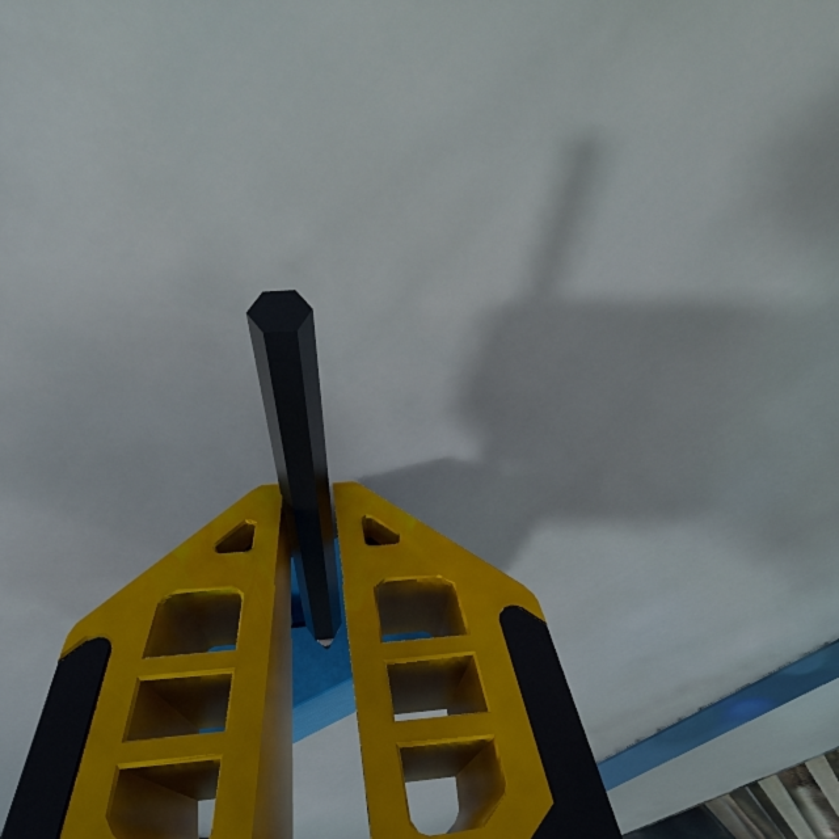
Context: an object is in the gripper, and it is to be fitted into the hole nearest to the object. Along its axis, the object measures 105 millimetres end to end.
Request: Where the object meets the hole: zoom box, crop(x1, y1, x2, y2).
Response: crop(250, 560, 440, 750)
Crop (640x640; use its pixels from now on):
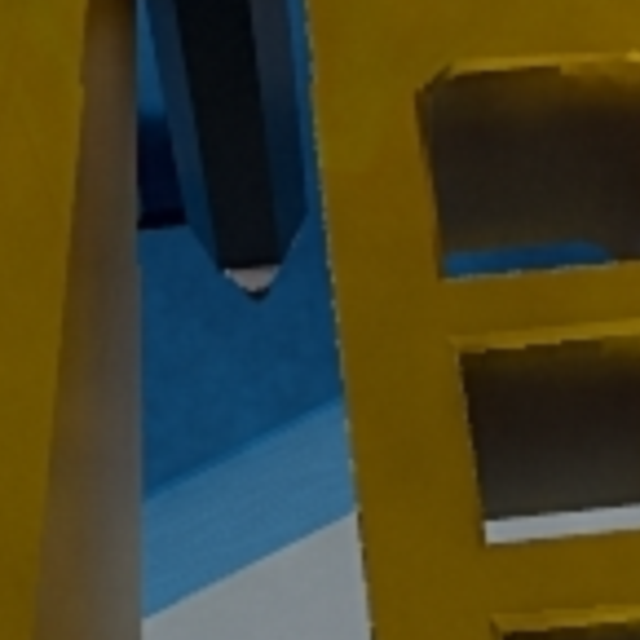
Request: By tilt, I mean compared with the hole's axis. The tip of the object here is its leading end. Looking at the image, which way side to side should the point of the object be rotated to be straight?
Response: Left
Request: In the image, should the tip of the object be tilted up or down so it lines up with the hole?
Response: up
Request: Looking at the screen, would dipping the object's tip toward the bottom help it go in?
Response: No
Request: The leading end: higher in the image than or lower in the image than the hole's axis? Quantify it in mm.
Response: lower, 10 mm
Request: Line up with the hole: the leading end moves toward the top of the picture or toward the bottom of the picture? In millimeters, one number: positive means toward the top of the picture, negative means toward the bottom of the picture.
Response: 10
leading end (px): (258, 293)
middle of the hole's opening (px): (159, 164)
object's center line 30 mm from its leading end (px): (231, 103)
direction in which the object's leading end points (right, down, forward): [-0.05, 0.60, 0.80]
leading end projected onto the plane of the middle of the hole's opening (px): (260, 313)
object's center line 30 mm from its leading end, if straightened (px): (247, 164)
